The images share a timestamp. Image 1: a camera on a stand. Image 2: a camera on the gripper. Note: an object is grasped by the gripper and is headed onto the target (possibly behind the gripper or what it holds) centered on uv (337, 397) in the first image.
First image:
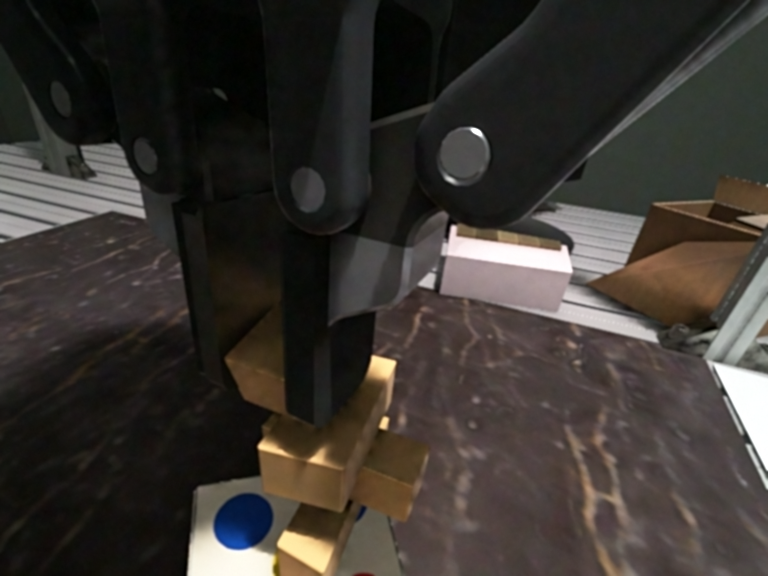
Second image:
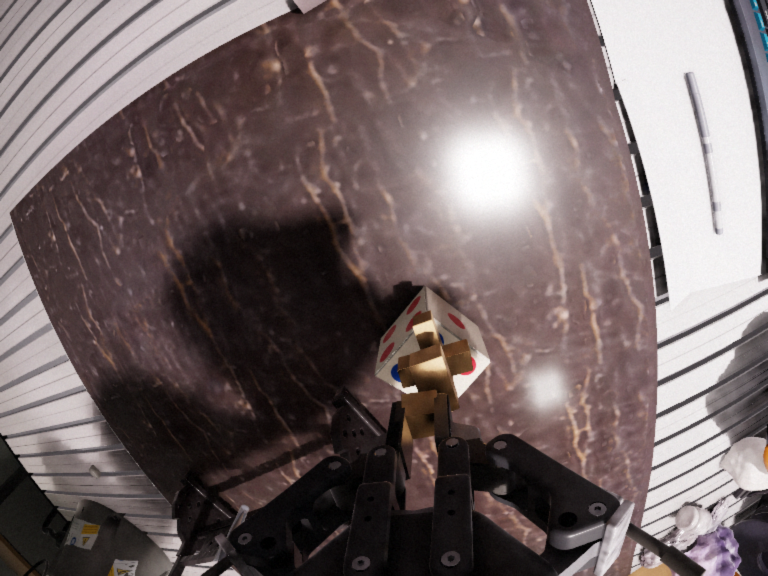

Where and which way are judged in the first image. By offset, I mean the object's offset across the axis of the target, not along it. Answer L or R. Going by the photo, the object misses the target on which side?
L
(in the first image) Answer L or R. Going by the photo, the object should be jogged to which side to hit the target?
R
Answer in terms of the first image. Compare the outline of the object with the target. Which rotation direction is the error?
Clockwise
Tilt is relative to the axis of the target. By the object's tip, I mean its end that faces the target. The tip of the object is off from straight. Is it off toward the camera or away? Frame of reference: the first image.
away
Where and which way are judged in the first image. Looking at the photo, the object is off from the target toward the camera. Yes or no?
No
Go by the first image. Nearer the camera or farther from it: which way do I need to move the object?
Nearer the camera.
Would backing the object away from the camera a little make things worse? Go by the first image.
Yes
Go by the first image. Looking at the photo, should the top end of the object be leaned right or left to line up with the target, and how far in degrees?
Right, 9°
